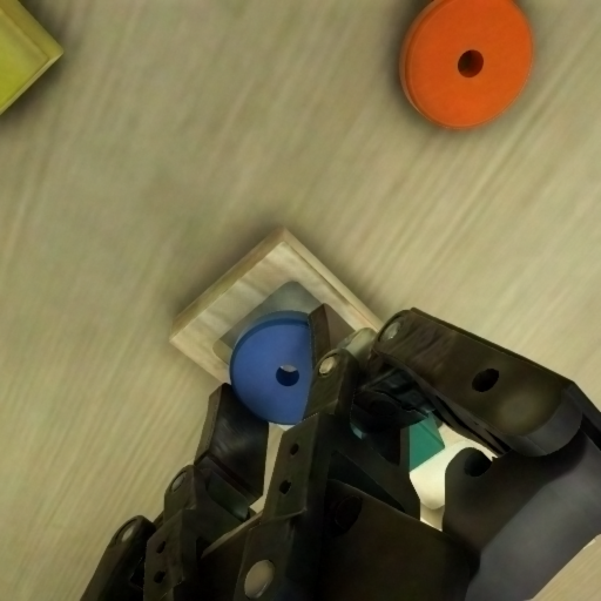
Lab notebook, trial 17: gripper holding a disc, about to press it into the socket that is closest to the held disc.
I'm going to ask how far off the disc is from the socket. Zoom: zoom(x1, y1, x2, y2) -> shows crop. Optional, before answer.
zoom(110, 220, 390, 500)
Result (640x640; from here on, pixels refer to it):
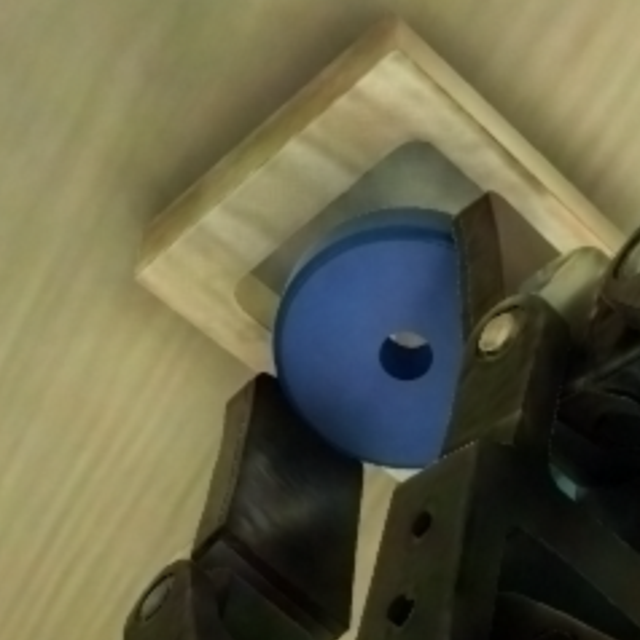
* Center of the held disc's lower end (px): x=411, y=323
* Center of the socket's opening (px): x=408, y=291
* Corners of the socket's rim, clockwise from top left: x=223, y=294, x=417, y=129, x=588, y=289, x=399, y=434
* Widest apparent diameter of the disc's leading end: 259 px
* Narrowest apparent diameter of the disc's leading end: 232 px
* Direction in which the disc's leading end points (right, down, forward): [0.06, -0.34, 0.94]
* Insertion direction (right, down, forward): [-0.09, -0.49, 0.87]
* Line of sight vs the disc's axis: 26.3 degrees
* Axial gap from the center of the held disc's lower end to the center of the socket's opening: 10.6 mm
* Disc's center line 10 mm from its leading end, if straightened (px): x=416, y=365
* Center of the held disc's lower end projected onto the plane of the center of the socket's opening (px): x=405, y=283
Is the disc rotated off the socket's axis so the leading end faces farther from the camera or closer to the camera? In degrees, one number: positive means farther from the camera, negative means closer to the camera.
10.3
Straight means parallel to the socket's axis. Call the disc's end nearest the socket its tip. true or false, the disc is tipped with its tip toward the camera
false
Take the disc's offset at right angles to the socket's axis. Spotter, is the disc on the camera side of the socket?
Yes
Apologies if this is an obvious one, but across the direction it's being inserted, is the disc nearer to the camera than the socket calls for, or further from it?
nearer
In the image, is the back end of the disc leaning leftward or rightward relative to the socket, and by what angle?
Leftward, 7.4°
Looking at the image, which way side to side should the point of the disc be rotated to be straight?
Left
